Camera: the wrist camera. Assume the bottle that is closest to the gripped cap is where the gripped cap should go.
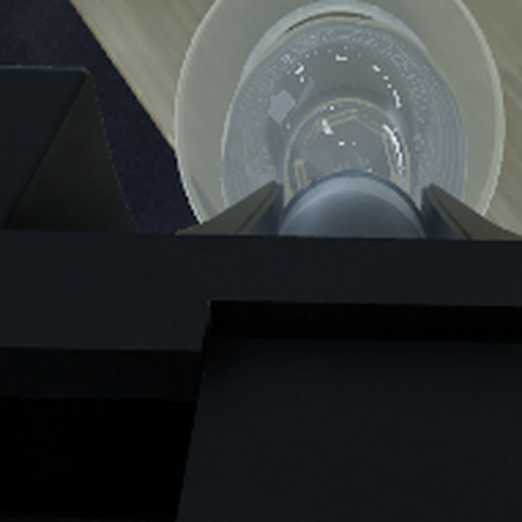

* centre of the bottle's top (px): (348, 172)
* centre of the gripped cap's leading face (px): (351, 266)
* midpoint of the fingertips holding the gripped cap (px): (346, 205)
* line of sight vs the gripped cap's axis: 15 deg
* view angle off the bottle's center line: 6 deg
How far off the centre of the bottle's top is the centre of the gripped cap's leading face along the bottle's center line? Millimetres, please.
Hard to tell when looking along the axis: roughly 5 to 24 mm. A look from the side would settle it.
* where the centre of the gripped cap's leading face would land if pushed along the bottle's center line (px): (349, 242)
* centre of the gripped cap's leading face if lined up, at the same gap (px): (350, 186)
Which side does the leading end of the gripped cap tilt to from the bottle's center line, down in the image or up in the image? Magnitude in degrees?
Unclear from this view: somewhere between 12 deg up and 24 deg down. I'd look again from closer, or from another side.
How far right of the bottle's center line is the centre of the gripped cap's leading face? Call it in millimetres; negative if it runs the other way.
+0.3
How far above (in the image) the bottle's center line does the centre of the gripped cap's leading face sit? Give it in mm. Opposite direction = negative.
-11.5
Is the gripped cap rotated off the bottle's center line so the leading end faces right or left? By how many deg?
Can't tell exactly from this view: probably between 20 deg left and 17 deg right. A closer look or another angle would help.
